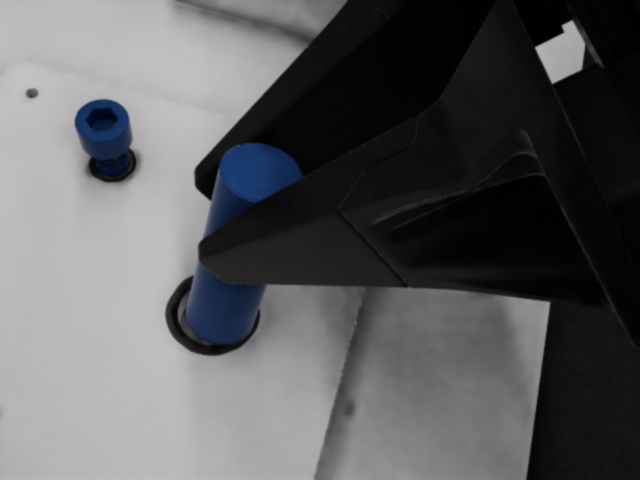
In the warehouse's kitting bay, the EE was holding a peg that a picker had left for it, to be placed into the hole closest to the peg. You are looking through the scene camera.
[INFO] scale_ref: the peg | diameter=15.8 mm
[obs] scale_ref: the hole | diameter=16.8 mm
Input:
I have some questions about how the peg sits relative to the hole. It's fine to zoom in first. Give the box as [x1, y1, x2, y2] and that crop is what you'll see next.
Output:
[40, 90, 380, 430]
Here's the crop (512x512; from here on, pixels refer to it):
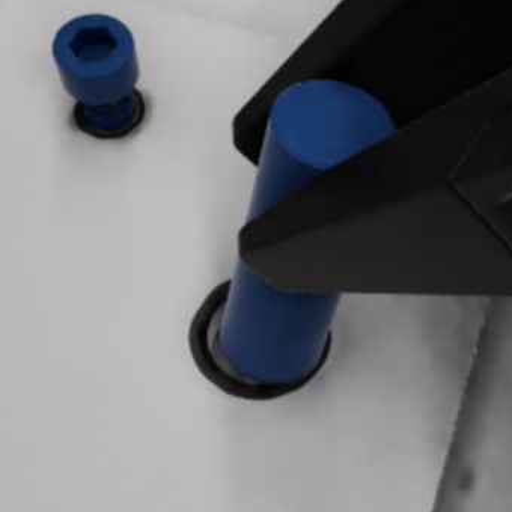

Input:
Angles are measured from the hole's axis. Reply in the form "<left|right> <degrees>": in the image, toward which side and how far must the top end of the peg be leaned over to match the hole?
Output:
left 11

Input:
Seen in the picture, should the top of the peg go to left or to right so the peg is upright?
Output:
left

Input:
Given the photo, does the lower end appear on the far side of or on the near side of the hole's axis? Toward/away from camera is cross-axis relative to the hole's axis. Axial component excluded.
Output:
Near side

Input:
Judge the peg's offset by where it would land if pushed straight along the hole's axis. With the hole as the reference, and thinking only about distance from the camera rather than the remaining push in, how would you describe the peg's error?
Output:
Closer to the camera than the target

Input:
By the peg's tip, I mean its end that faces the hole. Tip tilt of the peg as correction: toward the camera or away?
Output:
As correction, the tip should be tilted 10° away from the camera.

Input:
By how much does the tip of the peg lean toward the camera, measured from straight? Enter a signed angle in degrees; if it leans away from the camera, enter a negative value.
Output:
10°

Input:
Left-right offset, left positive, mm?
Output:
-1.3 mm
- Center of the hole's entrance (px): [261, 333]
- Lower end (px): [270, 342]
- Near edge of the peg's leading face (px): [275, 386]
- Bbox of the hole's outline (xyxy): [207, 285, 315, 384]
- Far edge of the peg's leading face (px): [266, 300]
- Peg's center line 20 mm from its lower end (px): [293, 264]
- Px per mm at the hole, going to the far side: 5.8
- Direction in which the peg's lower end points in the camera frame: [-0.25, 0.62, 0.74]
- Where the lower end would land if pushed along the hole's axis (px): [271, 348]
